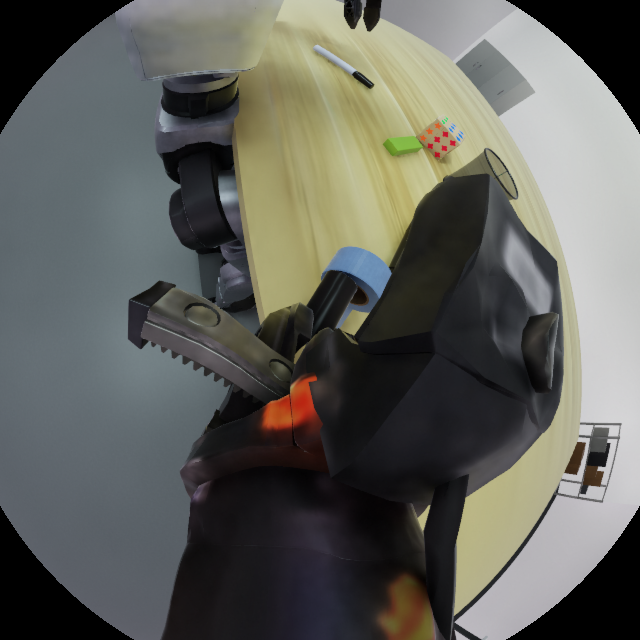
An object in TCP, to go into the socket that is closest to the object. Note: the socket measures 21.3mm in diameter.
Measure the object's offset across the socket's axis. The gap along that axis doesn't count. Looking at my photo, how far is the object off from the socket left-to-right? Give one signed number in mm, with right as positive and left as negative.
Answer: -7.0 mm
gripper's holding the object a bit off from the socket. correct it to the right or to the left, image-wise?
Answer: to the right
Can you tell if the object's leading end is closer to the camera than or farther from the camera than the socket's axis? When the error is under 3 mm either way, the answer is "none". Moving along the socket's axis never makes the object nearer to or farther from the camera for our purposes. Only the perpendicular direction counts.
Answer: closer
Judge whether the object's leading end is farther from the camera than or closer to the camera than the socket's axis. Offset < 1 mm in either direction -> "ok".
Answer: closer
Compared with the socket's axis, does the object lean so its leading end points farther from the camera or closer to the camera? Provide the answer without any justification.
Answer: closer
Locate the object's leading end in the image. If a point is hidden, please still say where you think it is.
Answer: (342, 280)
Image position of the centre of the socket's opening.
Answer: (349, 292)
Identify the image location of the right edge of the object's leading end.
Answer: (357, 288)
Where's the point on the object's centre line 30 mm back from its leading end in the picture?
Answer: (313, 329)
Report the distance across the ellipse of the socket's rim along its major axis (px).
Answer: 37 px
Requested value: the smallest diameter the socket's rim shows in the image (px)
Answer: 17 px
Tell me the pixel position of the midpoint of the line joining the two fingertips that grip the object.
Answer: (313, 320)
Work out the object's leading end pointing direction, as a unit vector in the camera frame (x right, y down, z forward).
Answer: [0.49, -0.84, 0.21]
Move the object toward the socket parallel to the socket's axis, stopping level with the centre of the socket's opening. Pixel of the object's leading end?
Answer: (344, 276)
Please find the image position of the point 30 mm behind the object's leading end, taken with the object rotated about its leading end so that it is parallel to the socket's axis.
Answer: (313, 327)
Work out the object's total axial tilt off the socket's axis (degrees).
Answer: 7°
